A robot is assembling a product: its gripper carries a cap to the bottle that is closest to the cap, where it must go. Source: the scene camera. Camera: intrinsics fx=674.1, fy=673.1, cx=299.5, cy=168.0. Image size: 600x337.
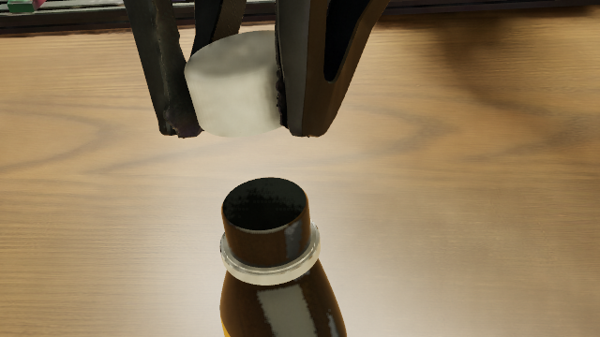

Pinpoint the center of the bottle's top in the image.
(264, 202)

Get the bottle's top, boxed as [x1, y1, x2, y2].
[220, 176, 308, 232]

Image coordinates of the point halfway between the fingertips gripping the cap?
(244, 139)

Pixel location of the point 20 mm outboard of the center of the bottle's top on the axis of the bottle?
(255, 144)

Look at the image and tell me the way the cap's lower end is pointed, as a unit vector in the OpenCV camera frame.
[0.19, 0.83, 0.53]

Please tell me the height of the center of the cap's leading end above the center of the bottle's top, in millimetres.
30

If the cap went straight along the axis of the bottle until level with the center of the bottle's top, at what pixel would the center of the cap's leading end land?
(268, 198)

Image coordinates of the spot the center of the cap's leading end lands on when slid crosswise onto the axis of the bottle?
(251, 111)

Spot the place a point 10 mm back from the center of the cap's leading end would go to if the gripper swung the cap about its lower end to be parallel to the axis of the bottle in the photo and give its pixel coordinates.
(250, 73)

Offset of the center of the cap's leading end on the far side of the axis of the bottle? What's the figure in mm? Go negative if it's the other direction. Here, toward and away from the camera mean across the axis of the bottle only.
+2

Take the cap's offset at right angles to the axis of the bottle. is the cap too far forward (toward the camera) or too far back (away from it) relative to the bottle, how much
too far back, 2 mm

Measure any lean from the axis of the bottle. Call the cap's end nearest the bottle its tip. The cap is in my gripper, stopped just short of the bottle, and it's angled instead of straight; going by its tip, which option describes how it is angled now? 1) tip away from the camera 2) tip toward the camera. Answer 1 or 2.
2
